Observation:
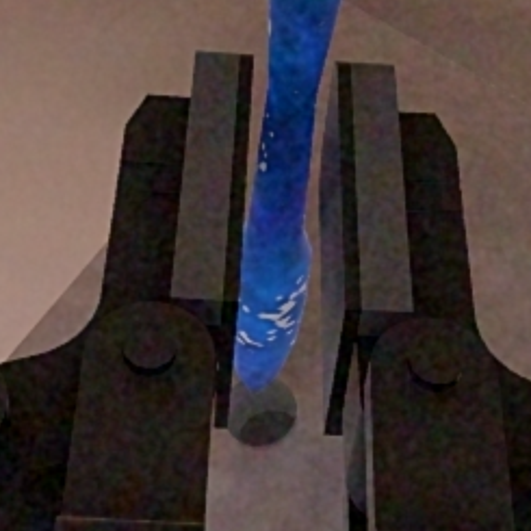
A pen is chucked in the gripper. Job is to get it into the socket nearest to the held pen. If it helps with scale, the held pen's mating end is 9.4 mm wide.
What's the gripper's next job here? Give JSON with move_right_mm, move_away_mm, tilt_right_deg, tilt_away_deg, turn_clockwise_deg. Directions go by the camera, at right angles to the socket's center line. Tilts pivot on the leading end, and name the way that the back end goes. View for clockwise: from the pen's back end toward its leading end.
{"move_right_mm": -0.1, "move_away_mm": -0.8, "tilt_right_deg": -10, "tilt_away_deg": -1, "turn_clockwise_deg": 0}

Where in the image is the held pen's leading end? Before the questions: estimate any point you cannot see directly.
(254,389)

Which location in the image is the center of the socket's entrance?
(260,410)

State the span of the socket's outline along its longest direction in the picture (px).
75

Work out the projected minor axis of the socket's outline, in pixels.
71

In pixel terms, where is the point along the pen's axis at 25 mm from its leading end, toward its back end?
(263,320)

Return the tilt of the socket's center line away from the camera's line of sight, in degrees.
18.9

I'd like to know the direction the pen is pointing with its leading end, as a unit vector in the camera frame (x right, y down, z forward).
[-0.09, 0.59, 0.81]

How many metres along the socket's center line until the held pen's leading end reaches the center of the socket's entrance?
0.0077 m

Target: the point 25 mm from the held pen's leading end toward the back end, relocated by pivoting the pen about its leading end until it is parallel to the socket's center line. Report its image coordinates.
(235,333)

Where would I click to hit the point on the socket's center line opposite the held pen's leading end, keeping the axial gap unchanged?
(255,394)

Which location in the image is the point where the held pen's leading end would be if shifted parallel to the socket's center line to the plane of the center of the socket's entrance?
(259,405)
